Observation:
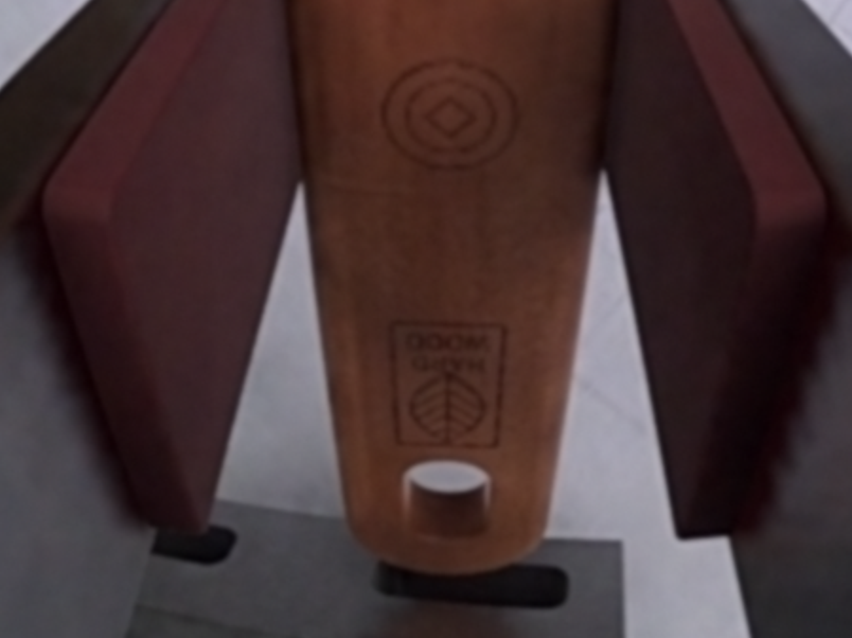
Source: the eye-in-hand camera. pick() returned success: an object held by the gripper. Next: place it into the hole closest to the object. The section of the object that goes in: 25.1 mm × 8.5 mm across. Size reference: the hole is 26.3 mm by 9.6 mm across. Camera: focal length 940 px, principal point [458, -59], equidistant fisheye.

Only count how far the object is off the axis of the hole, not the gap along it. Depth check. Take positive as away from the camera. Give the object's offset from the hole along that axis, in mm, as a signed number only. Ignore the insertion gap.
+2
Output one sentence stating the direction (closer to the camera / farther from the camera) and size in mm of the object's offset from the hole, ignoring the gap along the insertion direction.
The object is 2 mm farther from the camera.
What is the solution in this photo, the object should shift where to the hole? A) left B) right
B
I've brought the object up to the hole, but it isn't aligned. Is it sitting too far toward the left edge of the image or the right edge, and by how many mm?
The left edge, 3 mm
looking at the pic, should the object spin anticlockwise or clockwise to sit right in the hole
clockwise
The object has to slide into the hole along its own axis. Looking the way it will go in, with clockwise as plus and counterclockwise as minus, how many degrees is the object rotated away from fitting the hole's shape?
-6°
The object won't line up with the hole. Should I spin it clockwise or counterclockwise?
Spin it 6° clockwise.
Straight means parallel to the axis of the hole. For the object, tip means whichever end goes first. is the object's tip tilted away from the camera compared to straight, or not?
yes
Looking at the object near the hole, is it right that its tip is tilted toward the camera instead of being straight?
No
